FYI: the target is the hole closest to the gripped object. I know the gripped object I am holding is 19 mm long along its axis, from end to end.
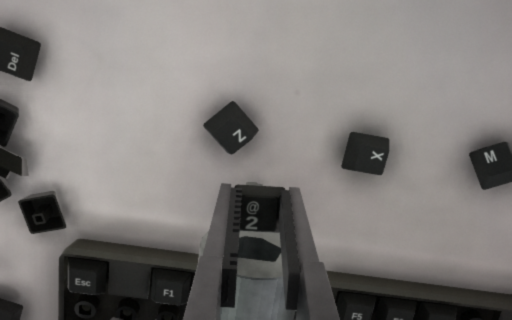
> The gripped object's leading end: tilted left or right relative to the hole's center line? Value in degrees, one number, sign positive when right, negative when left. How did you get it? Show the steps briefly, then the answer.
Leading end at (257, 233)
10 mm back along its center line: (258, 208)
If it were straight, that would be at (260, 209)
The difference has a component of 2.1 px left
At about 2.78 px/mm, that's 2.1 / 2.78 = 0.8 mm
Its tail end leans asin(0.8 / 10) = 5° that way, so its leading end points right
So: 5

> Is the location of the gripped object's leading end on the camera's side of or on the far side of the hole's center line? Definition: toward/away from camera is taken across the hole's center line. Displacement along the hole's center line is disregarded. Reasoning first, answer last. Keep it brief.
Leading end at (257, 233), hole at (253, 247)
Gap along the axis ≈ 8.2 mm
Pushed straight in, it lands at (253, 252)
Its miss has a component of 4.4 px towards the camera
Scale that way ≈ 1.39 px/mm
Offset = 4.4 / 1.39 = 3.2 mm
So: Camera's side

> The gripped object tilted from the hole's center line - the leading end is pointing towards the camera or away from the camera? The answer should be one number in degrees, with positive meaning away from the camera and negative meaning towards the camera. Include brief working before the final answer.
Leading end at (257, 233)
10 mm back along its center line: (258, 208)
If it were straight, that would be at (260, 209)
The difference has a component of 0.0 px away from the camera
At about 1.26 px/mm, that's 0.0 / 1.26 = 0.0 mm
Its tail end leans asin(0.0 / 10) = 0° that way
So: 0
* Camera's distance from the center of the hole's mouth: 21.3 cm
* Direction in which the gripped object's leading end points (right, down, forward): [-0.06, 0.93, 0.37]
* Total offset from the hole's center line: 3.2 mm
